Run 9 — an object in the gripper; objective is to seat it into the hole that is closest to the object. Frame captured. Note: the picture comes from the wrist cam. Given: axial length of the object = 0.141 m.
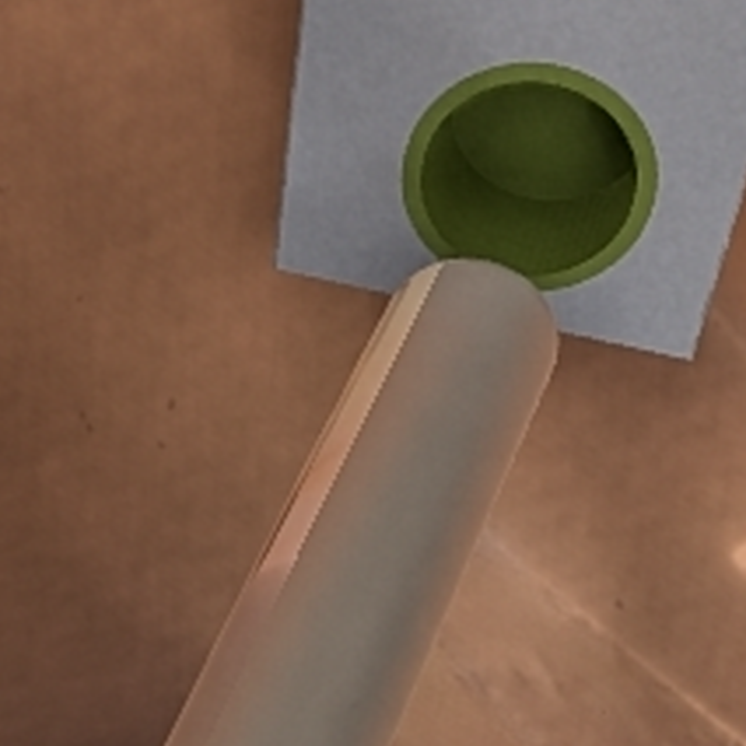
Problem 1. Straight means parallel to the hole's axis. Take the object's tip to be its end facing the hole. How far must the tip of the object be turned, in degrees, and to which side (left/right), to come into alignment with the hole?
4 degrees, left

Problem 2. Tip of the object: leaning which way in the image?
Right

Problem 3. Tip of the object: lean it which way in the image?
Left

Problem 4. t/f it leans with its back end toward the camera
false

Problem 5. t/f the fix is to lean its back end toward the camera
true

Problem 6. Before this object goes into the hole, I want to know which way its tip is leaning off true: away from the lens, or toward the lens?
Toward the lens

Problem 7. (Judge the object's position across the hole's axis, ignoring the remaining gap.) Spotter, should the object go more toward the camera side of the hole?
Yes
